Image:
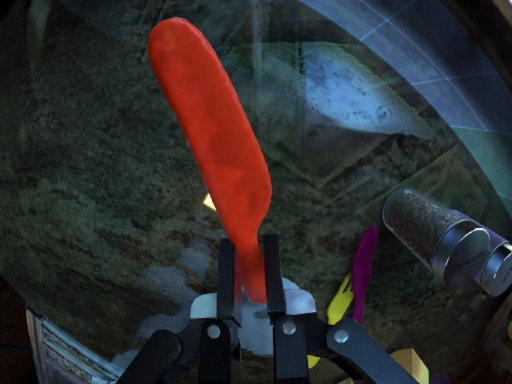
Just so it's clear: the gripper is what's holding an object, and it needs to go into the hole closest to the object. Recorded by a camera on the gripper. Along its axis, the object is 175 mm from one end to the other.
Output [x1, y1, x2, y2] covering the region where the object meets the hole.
[200, 240, 300, 340]
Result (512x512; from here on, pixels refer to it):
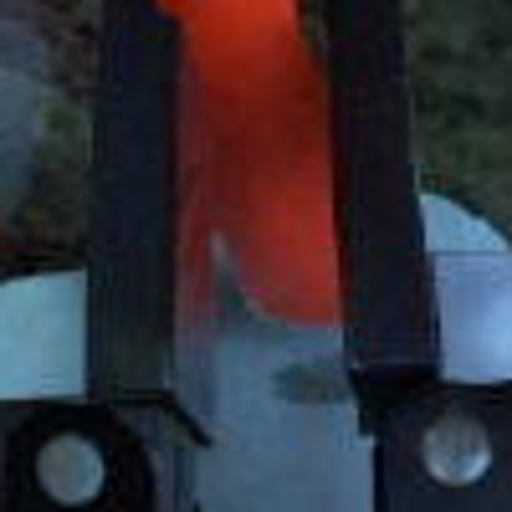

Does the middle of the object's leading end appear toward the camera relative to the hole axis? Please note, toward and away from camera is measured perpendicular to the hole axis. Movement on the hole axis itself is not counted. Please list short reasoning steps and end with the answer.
Leading end at x=327, y=320, hole at x=346, y=377
Gap along the axis ≈ 4.2 mm
Pushed straight in, it lands at x=330, y=328
Its miss has a component of 51.8 px away from the camera
Scale that way ≈ 6.43 px/mm
Offset = 51.8 / 6.43 = 8.1 mm
=> No

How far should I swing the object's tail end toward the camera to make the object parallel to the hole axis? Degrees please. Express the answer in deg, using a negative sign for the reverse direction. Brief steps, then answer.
If it were straight, the object would be seen about 17° from end-on
It's seen about 20° from end-on
Its tail end leans 20 - 17 = 3° away from the camera, so its leading end points toward the camera
=> 3

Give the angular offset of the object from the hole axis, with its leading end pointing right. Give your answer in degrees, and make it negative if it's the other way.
-1
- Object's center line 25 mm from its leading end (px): x=307, y=258
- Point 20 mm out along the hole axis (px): x=332, y=342
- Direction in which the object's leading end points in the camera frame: [0.13, 0.70, 0.71]
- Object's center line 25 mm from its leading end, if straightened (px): x=305, y=266
